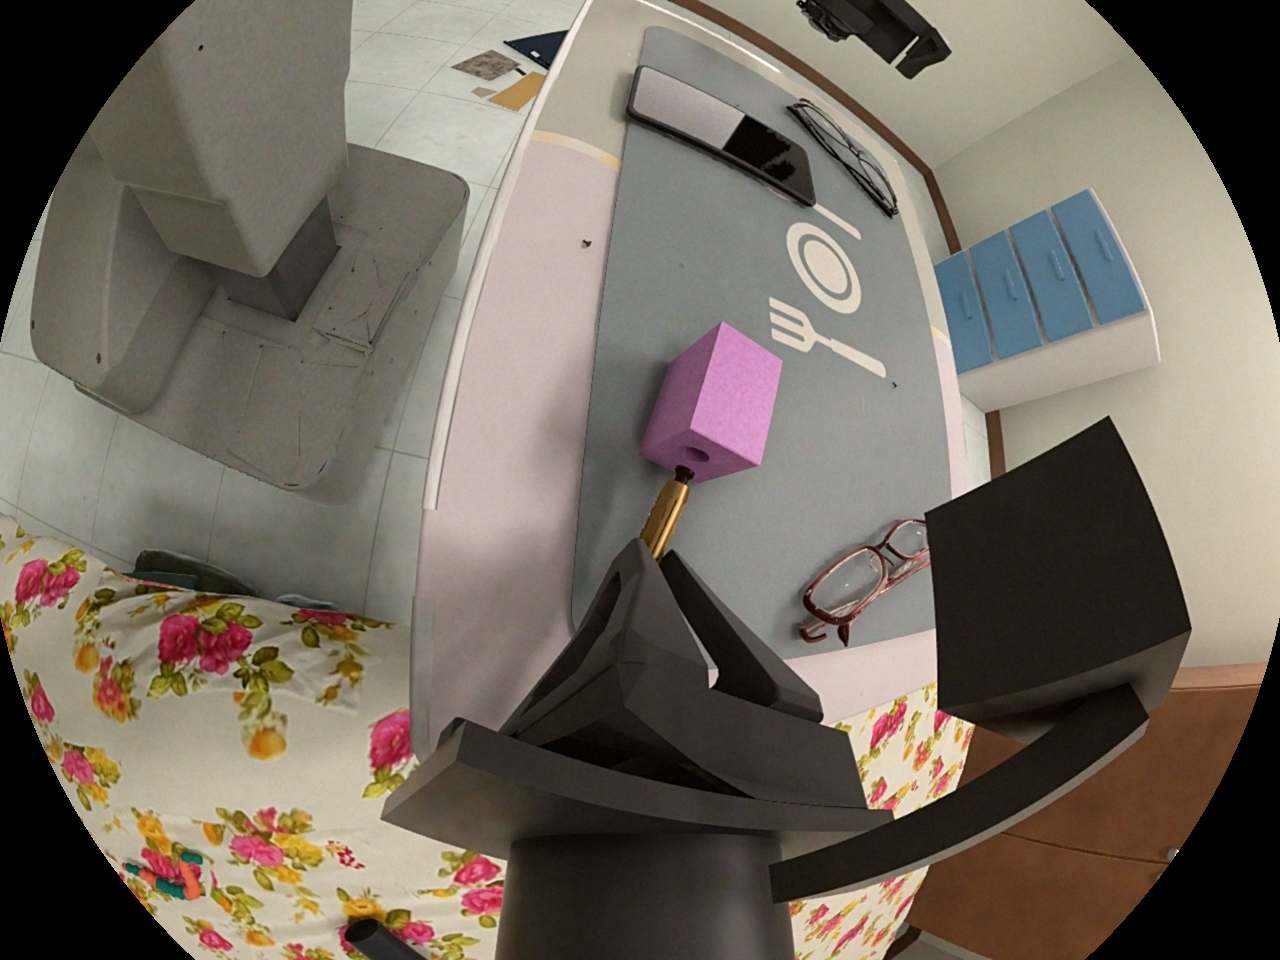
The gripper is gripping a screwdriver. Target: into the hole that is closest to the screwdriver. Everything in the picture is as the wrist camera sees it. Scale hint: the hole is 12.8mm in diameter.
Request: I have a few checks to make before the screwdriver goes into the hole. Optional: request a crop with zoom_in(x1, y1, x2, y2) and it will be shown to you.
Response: zoom_in(600, 410, 780, 590)
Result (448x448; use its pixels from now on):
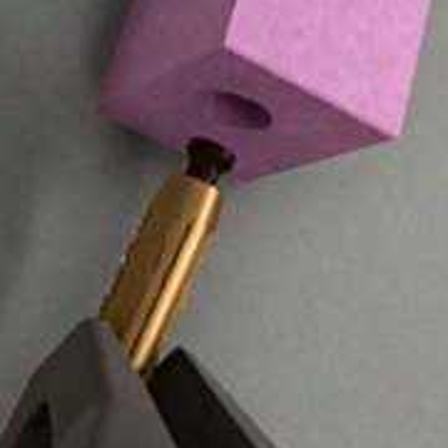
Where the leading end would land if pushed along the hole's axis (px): x=224, y=112
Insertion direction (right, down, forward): [0.31, -0.90, 0.30]
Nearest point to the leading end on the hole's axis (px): x=221, y=147
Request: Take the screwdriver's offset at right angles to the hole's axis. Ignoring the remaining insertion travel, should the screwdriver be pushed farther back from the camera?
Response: No.
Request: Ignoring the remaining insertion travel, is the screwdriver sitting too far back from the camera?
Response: Yes.
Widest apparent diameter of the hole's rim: 85 px
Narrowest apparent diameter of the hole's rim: 33 px
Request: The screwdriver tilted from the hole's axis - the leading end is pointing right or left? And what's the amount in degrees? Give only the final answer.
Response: 6.8° right
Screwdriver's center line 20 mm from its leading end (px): x=159, y=267
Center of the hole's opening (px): x=232, y=110
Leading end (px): x=213, y=149
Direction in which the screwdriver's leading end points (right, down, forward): [0.42, -0.86, 0.29]
